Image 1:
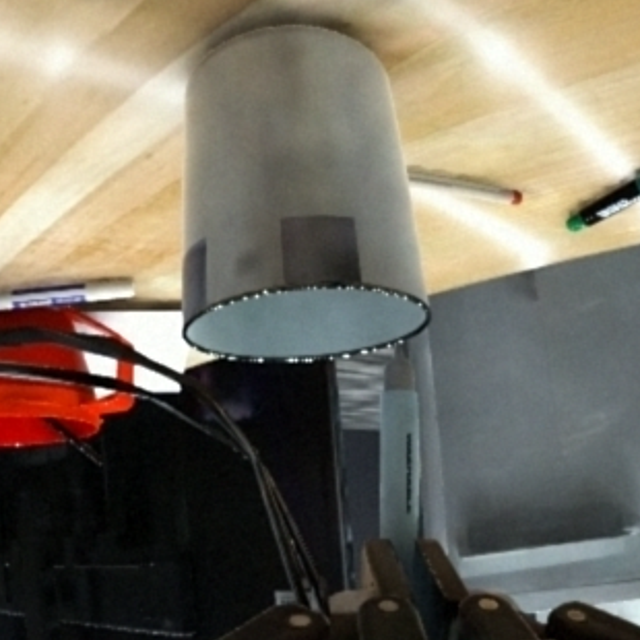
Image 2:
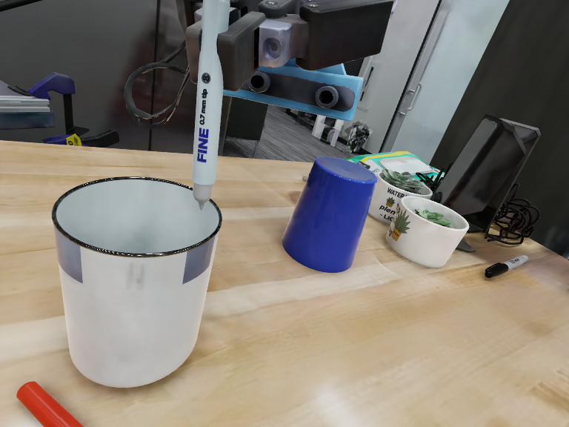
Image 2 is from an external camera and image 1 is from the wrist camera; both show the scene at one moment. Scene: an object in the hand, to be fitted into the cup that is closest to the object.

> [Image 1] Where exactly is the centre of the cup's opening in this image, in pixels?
(306, 331)
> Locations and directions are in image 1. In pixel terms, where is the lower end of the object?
(398, 344)
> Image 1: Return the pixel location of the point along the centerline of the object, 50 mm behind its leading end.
(398, 519)
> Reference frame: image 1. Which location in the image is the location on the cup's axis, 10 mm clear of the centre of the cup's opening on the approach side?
(309, 363)
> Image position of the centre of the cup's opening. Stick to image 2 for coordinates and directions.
(145, 209)
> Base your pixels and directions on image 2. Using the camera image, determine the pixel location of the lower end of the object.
(201, 209)
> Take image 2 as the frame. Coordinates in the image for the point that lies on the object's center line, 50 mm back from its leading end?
(209, 101)
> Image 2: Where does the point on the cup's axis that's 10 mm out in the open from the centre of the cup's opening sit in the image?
(146, 190)
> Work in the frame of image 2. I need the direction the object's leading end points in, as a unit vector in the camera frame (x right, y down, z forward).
[-0.17, 0.90, 0.40]
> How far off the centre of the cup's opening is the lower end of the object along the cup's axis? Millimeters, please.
7 mm
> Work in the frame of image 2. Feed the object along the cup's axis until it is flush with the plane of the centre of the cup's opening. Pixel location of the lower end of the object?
(199, 221)
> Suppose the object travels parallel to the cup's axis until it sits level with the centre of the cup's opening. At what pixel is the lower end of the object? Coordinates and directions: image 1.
(395, 322)
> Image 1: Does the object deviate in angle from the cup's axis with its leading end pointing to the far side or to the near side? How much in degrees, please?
Far side, 3.0°
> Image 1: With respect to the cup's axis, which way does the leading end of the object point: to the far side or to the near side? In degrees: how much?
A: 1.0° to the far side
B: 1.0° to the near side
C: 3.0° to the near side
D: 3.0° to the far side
D
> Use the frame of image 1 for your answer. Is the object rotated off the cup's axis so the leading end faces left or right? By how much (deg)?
Right, 4.7°
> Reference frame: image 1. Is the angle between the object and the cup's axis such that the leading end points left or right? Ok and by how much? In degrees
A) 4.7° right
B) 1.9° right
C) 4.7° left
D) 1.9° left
A
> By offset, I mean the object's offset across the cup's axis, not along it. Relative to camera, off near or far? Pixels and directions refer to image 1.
Near
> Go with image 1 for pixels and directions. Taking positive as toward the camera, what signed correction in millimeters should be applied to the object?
-2 mm
